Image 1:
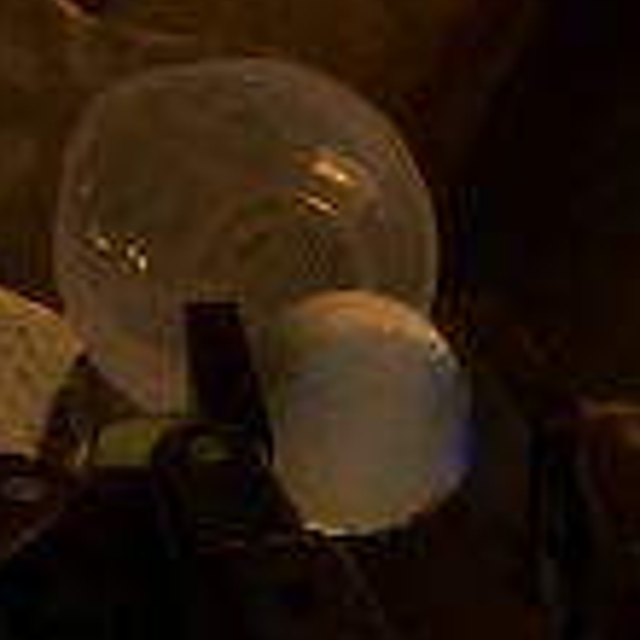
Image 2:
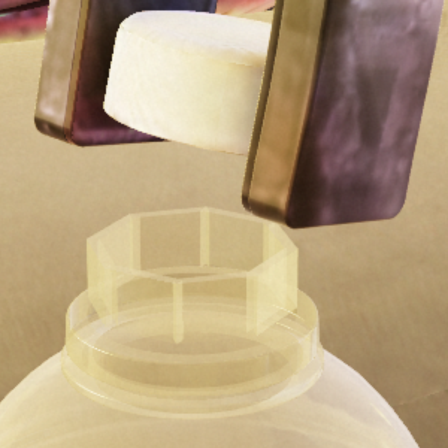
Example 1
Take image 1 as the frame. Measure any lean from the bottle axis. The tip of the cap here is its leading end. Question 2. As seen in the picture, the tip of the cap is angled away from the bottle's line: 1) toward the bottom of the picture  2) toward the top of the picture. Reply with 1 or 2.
2

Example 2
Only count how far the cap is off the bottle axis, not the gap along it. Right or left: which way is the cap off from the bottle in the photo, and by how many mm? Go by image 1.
Right, 5.1 mm

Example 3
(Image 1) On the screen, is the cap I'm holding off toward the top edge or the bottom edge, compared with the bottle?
bottom
